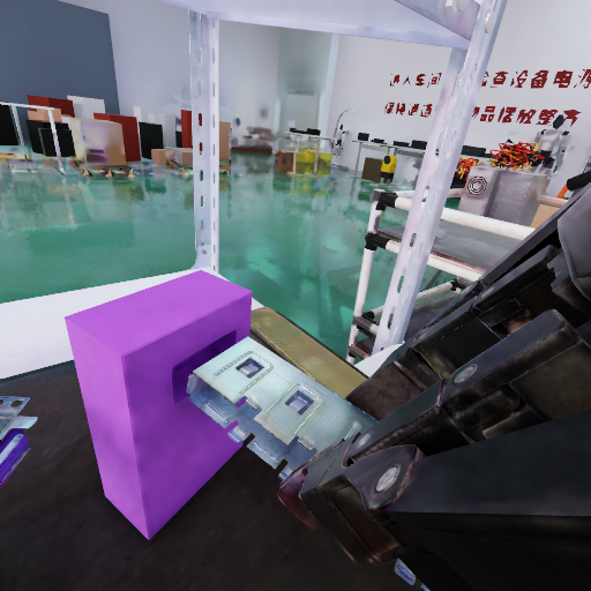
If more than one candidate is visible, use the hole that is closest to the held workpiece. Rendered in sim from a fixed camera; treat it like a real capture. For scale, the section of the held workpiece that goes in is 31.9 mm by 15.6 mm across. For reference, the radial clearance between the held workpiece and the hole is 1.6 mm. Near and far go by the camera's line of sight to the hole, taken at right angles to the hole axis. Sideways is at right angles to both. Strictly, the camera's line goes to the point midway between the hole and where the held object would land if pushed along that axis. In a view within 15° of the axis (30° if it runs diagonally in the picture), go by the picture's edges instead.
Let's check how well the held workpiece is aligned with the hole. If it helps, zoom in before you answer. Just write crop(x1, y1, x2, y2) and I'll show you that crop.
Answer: crop(140, 250, 410, 520)
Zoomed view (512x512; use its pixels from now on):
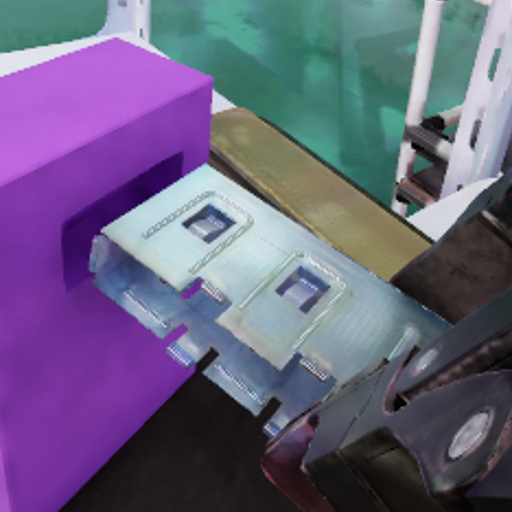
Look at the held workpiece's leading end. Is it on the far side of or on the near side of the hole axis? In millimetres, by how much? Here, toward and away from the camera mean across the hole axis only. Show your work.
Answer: Leading end at x=147, y=215, hole at x=128, y=216
Gap along the axis ≈ 6.0 mm
Pushed straight in, it lands at x=126, y=204
Its miss has a component of 7.5 px to the near side
Scale that way ≈ 2.62 px/mm
Offset = 7.5 / 2.62 = 2.9 mm
Answer: 2.9 mm to the near side
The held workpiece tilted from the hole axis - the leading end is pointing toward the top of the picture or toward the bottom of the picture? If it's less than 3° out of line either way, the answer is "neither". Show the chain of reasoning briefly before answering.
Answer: Leading end at x=147, y=215
50 mm back along its center line: x=340, y=366
If it were straight, that would be at x=351, y=333
The difference has a component of 34.2 px toward the bottom of the picture
At about 5.8 px/mm, that's 34.2 / 5.8 = 5.9 mm
Its back end leans asin(5.9 / 50) = 7° that way, so its leading end points toward the top of the picture
Answer: Up
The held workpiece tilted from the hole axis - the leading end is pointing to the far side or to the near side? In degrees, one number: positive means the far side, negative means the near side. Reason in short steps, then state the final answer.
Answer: If it were straight, the held workpiece would be seen about 57° from end-on
It's seen about 65° from end-on
Its back end leans 65 - 57 = 8° to the far side, so its leading end points to the near side
Answer: -8
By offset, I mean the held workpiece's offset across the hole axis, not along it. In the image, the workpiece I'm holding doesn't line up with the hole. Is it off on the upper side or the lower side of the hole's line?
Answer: upper
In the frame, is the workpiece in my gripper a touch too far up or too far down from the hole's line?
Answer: up
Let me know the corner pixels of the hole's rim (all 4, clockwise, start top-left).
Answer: x=59, y=221, x=183, y=148, x=180, y=212, x=64, y=294
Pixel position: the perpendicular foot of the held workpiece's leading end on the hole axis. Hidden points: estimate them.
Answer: x=147, y=228
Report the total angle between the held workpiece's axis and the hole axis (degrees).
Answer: 11
